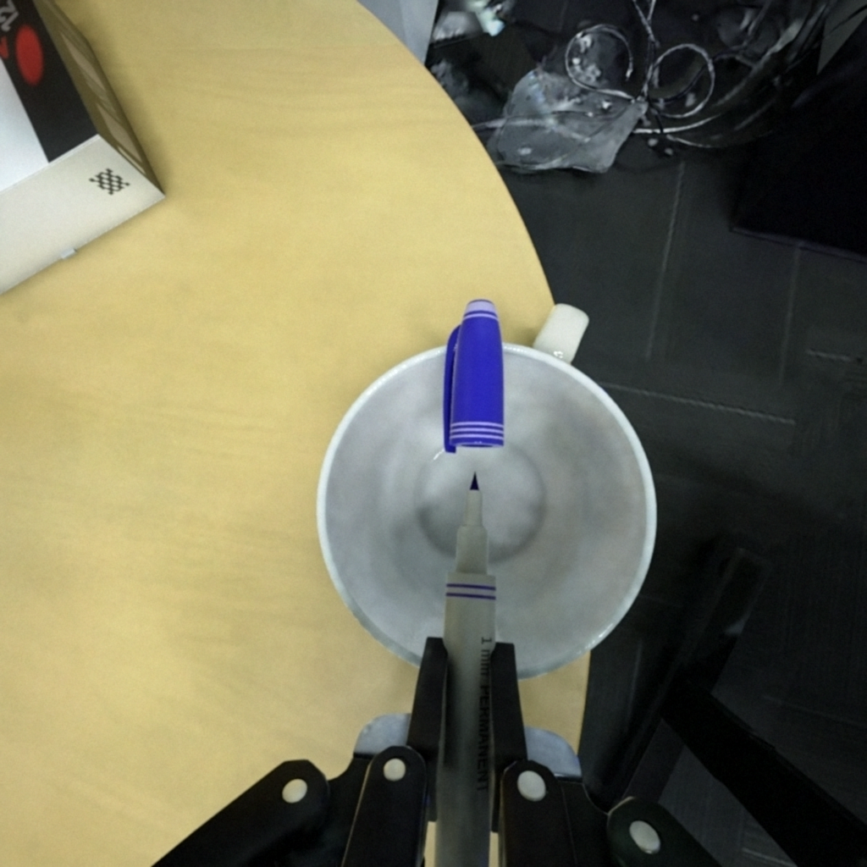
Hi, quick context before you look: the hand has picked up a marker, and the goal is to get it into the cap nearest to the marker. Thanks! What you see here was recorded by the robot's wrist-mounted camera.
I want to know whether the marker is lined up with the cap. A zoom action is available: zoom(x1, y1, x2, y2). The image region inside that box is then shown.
zoom(400, 410, 530, 540)
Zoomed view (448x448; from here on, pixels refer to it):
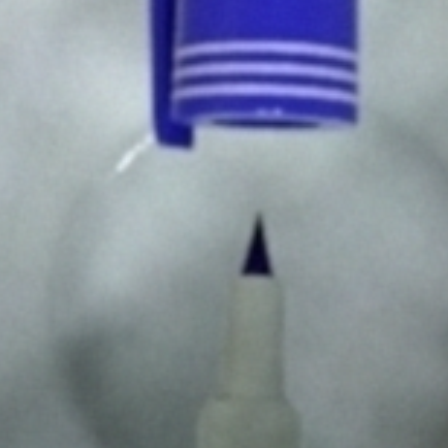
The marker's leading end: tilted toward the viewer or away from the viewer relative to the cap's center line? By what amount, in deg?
away, 16°
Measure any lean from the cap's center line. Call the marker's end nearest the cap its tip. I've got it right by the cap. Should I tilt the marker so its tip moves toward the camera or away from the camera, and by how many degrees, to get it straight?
Tip toward the camera, 16°
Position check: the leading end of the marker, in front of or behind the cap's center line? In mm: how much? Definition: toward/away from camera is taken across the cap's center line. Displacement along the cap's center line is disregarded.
Unclear from this view: somewhere between 3.0 mm behind and 16.0 mm behind. A closer look or another angle would help.
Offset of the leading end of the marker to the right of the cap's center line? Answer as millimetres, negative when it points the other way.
-0.3
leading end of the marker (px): [259, 206]
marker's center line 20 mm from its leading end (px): [252, 404]
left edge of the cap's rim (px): [208, 121]
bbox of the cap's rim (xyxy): [208, 117, 321, 128]
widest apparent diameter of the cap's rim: 112 px
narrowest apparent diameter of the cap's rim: 11 px
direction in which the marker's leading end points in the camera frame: [0.07, -0.92, 0.38]
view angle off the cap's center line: 85°
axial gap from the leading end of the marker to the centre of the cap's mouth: 7.9 mm
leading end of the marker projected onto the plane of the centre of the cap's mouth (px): [261, 129]
